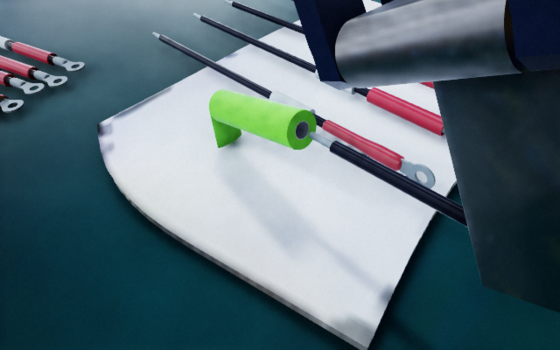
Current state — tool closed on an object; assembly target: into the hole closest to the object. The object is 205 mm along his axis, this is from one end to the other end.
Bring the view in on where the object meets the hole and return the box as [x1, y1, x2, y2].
[290, 90, 390, 190]
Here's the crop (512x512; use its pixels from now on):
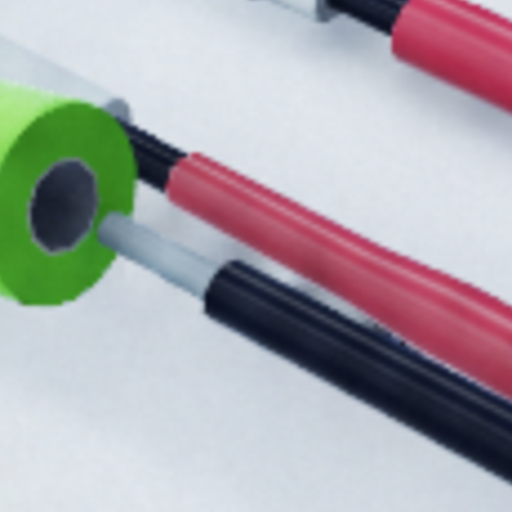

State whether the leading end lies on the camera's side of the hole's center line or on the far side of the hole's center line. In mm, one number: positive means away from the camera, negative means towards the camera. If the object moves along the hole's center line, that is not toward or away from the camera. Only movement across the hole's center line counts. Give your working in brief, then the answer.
Leading end at [109, 228], hole at [63, 206]
Gap along the axis ≈ 0.5 mm
Pushed straight in, it lands at [104, 226]
Its miss has a component of 44.3 px away from the camera
Scale that way ≈ 10.47 px/mm
Offset = 44.3 / 10.47 = 4.2 mm
So: 4.2

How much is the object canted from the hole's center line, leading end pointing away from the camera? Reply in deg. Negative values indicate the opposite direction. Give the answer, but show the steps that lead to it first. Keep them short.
Leading end at [109, 228]
20 mm back along its center line: [351, 358]
If it were straight, that would be at [352, 305]
The difference has a component of 20.6 px away from the camera
At about 9.74 px/mm, that's 20.6 / 9.74 = 2.1 mm
Its back end leans asin(2.1 / 20) = 6° that way, so its leading end points towards the camera
So: -6

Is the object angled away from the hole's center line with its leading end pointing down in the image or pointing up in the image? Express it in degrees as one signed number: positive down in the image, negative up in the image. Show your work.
Leading end at [109, 228]
20 mm back along its center line: [351, 358]
If it were straight, that would be at [352, 305]
The difference has a component of 50.5 px down in the image
At about 17.23 px/mm, that's 50.5 / 17.23 = 2.9 mm
Its back end leans asin(2.9 / 20) = 8° that way, so its leading end points up in the image
So: -8

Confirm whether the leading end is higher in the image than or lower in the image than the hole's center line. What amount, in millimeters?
Lower, 0.5 mm

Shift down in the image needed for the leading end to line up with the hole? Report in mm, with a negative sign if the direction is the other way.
-0.5
